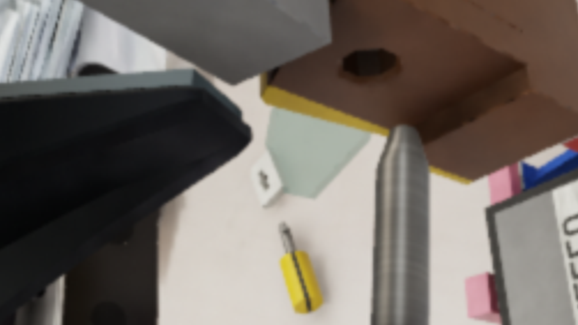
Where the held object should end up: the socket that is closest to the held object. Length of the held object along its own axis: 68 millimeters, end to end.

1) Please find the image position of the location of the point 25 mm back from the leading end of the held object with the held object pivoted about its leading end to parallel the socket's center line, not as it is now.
(424, 314)

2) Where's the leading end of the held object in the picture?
(403, 130)

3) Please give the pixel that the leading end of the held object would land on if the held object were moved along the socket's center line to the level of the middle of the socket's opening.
(395, 58)

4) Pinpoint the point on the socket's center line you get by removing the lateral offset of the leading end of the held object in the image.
(376, 138)

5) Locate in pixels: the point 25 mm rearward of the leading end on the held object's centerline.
(400, 311)

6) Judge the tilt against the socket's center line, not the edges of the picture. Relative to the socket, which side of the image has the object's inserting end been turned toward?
Right

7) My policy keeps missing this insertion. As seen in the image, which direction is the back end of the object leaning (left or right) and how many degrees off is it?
Left, 6 degrees

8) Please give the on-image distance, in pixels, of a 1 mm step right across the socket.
7.2

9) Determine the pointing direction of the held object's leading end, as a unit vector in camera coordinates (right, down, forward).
[0.02, -0.90, 0.44]

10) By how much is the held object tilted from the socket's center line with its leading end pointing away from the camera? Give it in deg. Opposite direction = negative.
4

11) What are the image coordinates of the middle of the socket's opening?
(369, 66)

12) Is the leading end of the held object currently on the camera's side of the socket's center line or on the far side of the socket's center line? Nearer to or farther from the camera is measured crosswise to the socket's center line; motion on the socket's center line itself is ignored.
camera's side

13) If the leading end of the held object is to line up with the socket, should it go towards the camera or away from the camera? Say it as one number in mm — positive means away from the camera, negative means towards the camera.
1
